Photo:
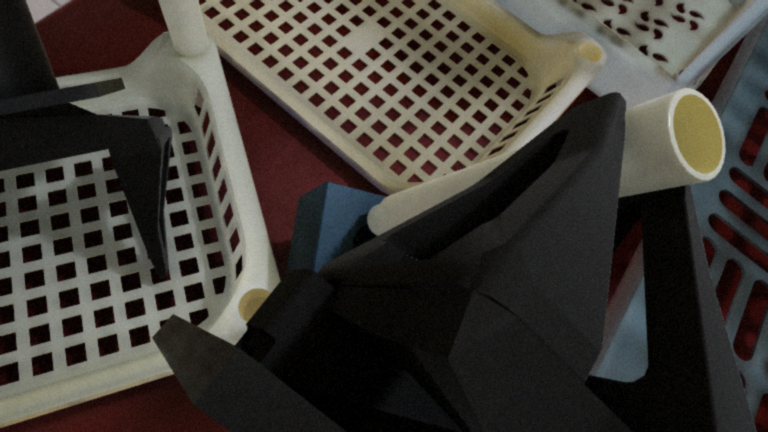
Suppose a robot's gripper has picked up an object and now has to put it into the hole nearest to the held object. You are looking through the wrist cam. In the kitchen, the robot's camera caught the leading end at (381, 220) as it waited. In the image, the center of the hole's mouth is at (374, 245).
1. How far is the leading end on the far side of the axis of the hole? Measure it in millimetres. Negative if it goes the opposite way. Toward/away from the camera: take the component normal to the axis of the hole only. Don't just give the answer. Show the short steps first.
Leading end at (381, 220), hole at (374, 245)
Gap along the axis ≈ 1.3 mm
Pushed straight in, it lands at (380, 220)
Its miss has a component of 12.2 px away from the camera
Scale that way ≈ 1.95 px/mm
Offset = 12.2 / 1.95 = 6.3 mm
Answer: 6.3
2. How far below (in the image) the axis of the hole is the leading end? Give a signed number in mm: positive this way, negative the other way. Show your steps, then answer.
Leading end at (381, 220), hole at (374, 245)
Gap along the axis ≈ 1.3 mm
Pushed straight in, it lands at (380, 220)
Its miss has a component of 22.7 px up in the image
Scale that way ≈ 2.2 px/mm
Offset = 22.7 / 2.2 = 10.3 mm
Answer: -10.3
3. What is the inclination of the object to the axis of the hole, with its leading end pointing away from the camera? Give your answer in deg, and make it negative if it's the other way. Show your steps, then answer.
If it were straight, the object would be seen about 28° from end-on
It's seen about 29° from end-on
Its tail end leans 29 - 28 = 1° away from the camera, so its leading end points toward the camera
Answer: -1
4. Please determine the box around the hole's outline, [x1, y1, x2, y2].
[352, 222, 394, 269]
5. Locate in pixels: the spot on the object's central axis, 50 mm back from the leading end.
(444, 203)
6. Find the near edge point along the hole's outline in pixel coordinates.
(353, 251)
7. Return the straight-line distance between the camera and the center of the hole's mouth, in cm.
22.7 cm
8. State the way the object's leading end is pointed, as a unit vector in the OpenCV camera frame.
[-0.47, 0.13, 0.87]
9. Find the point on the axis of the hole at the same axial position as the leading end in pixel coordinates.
(375, 245)
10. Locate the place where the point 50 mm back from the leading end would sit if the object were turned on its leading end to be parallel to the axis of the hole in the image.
(442, 202)
